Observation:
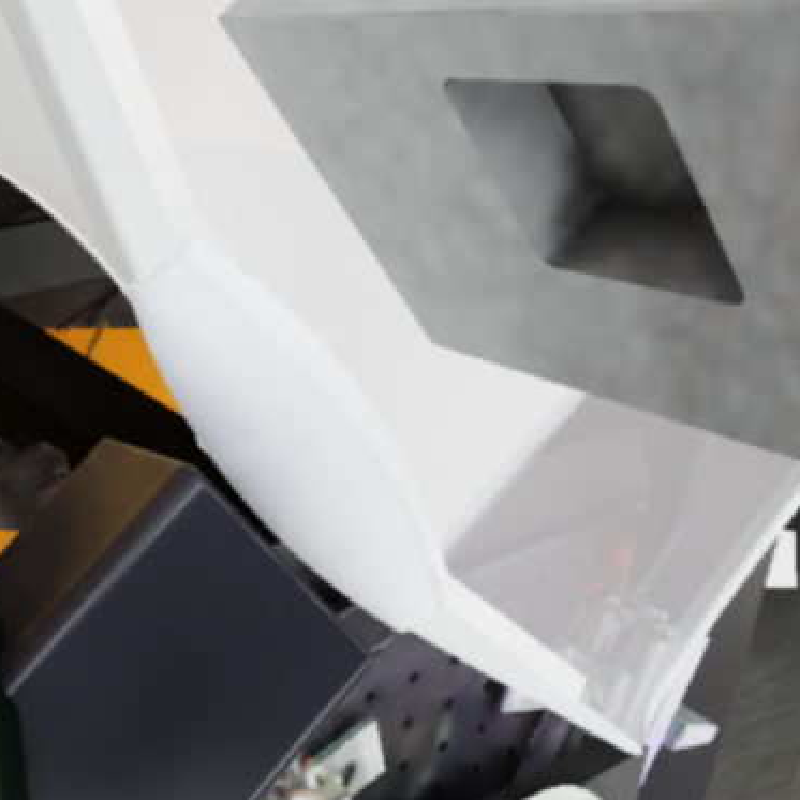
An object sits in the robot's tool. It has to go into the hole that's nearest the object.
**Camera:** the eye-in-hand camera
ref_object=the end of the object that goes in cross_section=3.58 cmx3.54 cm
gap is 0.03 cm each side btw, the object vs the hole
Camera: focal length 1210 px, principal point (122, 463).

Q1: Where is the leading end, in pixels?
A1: (233, 541)
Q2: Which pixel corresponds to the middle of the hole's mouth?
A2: (588, 189)
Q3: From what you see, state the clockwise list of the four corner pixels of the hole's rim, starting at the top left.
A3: (436, 77), (651, 85), (750, 308), (541, 264)
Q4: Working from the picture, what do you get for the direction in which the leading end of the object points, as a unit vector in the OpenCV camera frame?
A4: [0.68, -0.72, 0.13]
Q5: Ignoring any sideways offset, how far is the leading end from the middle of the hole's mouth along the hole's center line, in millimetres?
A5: 67 mm
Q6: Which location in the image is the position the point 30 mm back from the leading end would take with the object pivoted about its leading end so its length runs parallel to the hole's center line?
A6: (74, 715)
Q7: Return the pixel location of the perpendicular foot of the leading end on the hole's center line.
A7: (253, 557)
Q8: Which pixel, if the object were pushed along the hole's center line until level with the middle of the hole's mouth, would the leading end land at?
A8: (564, 178)
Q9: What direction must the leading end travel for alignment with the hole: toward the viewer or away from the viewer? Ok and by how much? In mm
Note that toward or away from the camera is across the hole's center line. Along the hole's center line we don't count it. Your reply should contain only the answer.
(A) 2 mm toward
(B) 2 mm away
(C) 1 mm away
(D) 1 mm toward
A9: A
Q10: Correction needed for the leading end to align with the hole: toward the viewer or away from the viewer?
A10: toward
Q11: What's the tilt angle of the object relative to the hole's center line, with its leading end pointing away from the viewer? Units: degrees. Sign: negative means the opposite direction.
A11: 1
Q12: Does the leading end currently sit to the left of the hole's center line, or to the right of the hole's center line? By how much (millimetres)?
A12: left, 3 mm
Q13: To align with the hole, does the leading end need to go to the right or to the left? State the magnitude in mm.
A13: right, 3 mm
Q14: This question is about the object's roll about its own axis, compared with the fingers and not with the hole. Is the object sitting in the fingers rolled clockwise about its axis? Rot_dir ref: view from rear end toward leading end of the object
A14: no
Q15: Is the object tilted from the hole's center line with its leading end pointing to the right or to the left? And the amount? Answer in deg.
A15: 0°
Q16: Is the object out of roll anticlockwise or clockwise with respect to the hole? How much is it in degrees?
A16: anticlockwise, 15°
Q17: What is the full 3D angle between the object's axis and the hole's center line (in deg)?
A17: 1°
